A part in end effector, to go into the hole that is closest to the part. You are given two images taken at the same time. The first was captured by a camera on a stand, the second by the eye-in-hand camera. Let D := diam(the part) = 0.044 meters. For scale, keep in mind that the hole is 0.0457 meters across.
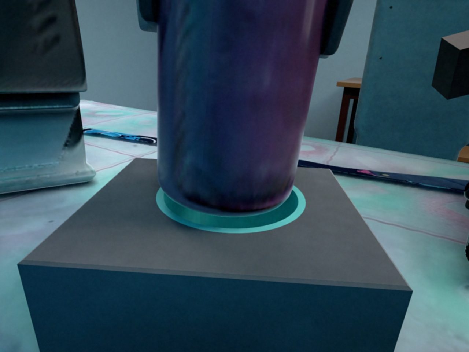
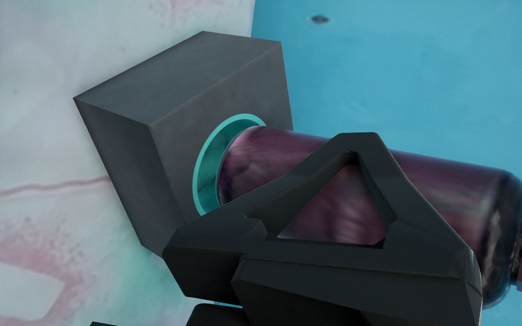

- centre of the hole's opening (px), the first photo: (231, 193)
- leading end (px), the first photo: (224, 186)
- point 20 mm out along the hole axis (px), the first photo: (233, 137)
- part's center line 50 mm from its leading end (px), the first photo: (241, 21)
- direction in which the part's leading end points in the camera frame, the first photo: [-0.10, 0.90, 0.42]
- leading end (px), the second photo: (246, 174)
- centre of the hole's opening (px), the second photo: (236, 170)
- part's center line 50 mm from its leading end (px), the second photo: (349, 202)
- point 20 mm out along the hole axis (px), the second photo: (272, 184)
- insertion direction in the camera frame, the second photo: [-0.76, -0.27, 0.59]
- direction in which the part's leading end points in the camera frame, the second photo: [-0.78, -0.19, 0.59]
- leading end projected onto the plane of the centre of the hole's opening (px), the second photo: (240, 171)
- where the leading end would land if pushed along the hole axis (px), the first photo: (224, 196)

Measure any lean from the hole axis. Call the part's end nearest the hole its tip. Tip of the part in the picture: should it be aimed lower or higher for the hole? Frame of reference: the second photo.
higher

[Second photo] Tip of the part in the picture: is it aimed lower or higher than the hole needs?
lower

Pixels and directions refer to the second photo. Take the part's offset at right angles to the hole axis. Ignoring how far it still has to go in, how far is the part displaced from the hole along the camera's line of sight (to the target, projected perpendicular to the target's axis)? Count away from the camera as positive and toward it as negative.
+3.1 mm

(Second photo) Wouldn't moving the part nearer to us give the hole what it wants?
Yes
